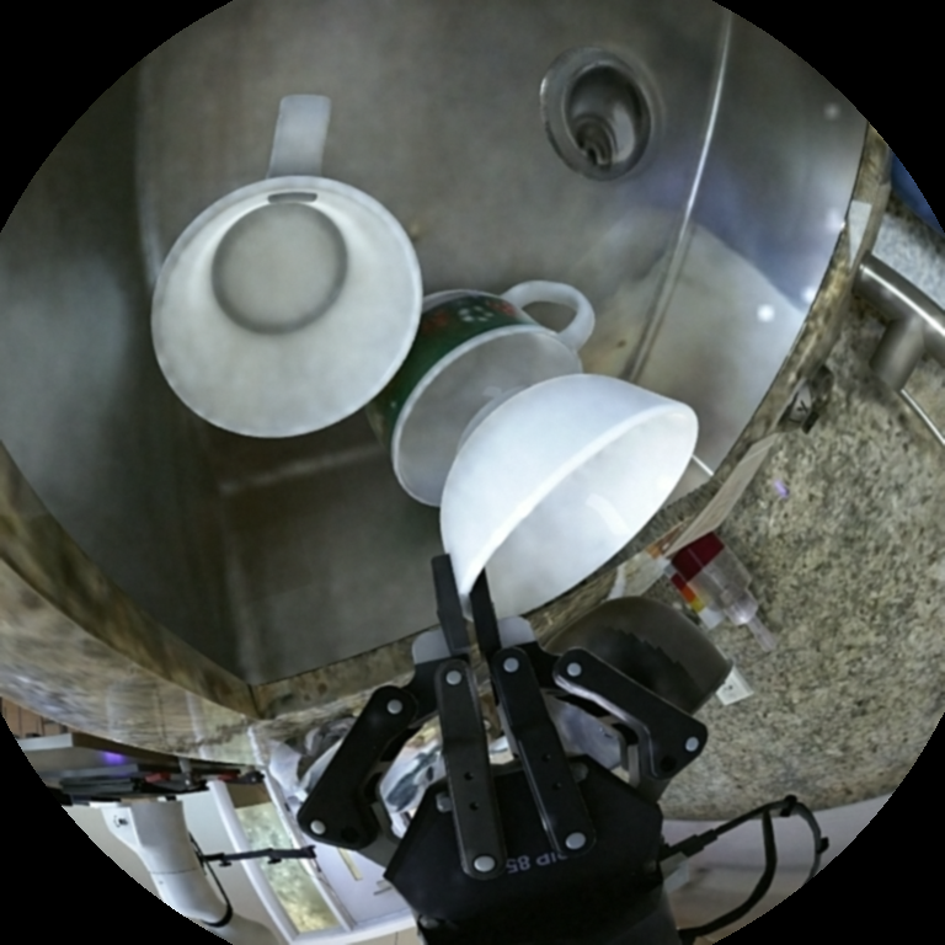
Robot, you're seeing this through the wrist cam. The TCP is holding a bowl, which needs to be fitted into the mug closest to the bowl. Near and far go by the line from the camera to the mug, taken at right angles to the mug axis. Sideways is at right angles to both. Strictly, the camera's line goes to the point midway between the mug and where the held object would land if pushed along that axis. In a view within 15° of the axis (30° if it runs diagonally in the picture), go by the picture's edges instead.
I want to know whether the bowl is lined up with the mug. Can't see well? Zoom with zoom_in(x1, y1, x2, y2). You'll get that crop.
zoom_in(260, 210, 650, 600)
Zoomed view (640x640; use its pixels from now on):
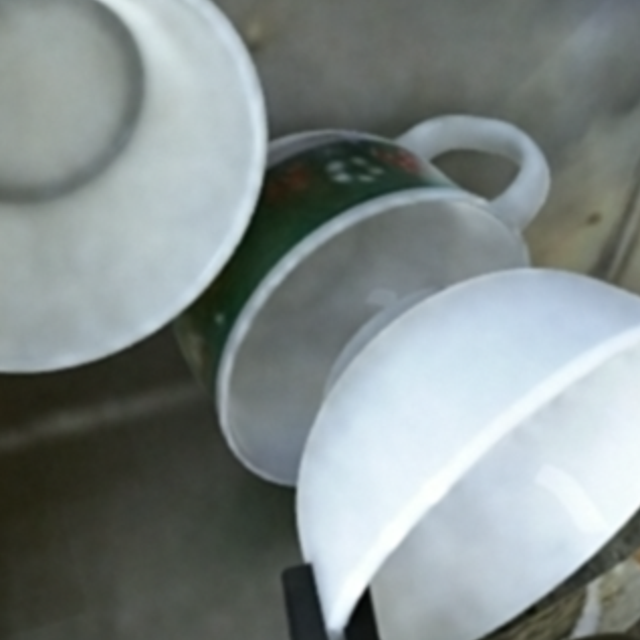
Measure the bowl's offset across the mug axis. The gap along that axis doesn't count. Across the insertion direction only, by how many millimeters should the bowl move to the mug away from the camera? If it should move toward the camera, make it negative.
+6.0 mm
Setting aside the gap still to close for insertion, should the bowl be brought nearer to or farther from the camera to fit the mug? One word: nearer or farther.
farther
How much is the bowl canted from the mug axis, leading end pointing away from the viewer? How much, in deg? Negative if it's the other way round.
0
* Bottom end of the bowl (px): x=411, y=372
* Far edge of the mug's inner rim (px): x=451, y=425
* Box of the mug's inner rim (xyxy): [230, 201, 528, 483]
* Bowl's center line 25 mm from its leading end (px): x=460, y=426
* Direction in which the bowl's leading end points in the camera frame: [-0.49, -0.65, 0.58]
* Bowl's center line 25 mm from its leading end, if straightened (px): x=459, y=427
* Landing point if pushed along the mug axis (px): x=390, y=348
